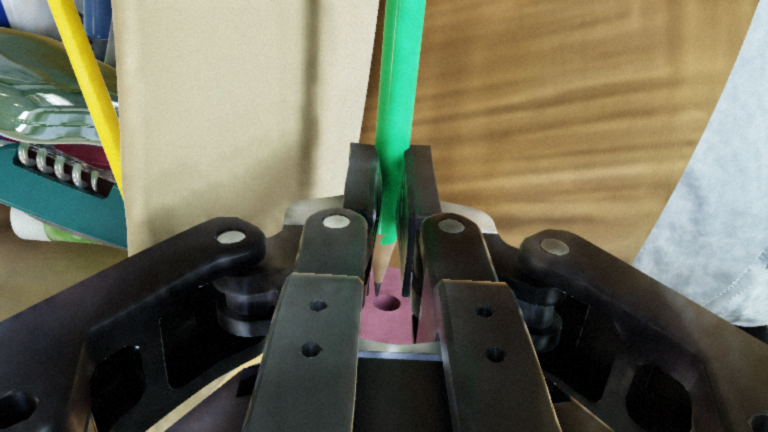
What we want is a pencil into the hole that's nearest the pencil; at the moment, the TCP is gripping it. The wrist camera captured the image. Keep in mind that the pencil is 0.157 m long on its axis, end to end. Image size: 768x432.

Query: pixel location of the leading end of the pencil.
(376, 296)
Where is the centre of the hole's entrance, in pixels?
(386, 302)
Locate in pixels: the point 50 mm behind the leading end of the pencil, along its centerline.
(391, 143)
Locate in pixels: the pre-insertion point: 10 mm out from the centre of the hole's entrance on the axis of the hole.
(389, 274)
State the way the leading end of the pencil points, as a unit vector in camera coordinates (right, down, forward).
[-0.08, 0.84, 0.54]
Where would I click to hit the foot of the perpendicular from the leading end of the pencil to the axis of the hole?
(387, 297)
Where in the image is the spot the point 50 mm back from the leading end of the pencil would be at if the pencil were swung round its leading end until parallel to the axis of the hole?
(389, 135)
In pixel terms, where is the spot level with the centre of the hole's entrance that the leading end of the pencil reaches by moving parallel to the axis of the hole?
(376, 301)
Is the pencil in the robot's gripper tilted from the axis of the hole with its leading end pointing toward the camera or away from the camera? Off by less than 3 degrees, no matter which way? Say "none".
away
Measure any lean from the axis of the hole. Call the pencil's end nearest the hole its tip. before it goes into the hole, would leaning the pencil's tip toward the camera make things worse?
no
